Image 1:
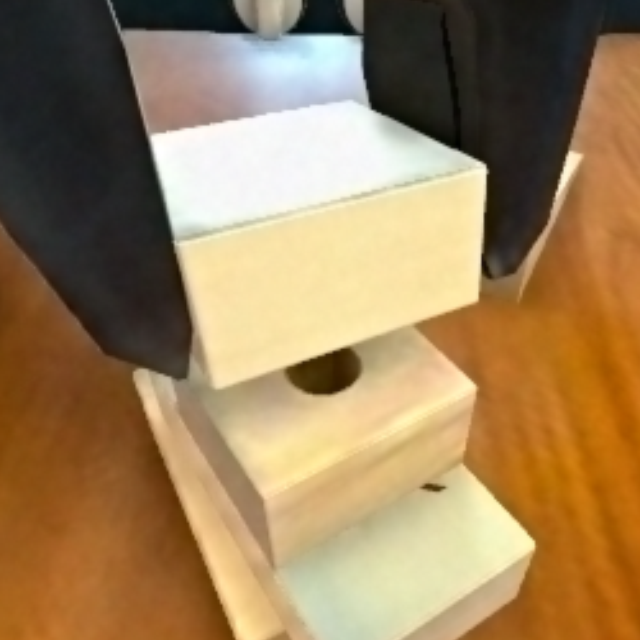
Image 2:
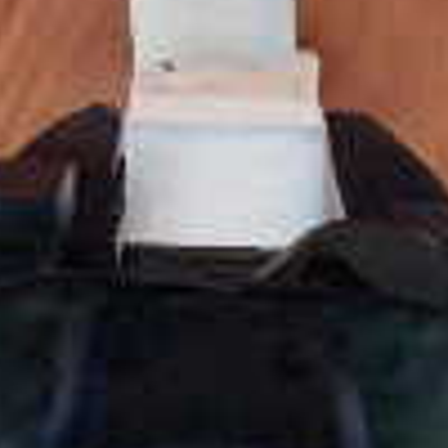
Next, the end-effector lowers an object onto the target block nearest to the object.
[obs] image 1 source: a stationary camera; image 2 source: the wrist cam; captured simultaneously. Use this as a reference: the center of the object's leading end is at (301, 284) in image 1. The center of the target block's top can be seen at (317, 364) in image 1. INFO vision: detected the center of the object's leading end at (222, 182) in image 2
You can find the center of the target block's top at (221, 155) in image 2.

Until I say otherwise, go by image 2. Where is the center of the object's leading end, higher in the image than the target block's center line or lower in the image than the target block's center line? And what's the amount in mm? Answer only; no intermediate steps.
2.7 mm lower
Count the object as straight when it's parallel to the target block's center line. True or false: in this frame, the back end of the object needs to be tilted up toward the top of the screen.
True
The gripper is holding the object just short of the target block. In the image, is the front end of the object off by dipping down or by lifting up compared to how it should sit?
up
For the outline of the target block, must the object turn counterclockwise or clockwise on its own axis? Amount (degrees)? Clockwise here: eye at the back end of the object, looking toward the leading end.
5.5° counterclockwise
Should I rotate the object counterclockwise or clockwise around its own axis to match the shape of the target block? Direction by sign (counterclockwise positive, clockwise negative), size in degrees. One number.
5.5
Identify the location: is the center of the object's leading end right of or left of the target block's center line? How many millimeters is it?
0.2 mm right
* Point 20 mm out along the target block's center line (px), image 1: (310, 228)
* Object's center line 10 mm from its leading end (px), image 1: (291, 203)
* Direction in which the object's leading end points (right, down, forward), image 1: [0.03, 0.79, 0.61]
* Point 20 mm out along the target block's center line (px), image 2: (221, 176)
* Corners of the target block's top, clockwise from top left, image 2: (128, 80), (302, 68), (310, 230), (141, 240)
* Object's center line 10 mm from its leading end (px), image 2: (222, 203)
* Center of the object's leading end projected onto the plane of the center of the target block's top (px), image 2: (222, 171)
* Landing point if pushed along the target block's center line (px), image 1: (306, 352)
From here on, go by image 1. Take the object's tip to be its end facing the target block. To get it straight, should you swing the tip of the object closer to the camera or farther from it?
farther
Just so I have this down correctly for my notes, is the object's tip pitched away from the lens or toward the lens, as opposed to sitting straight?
Toward
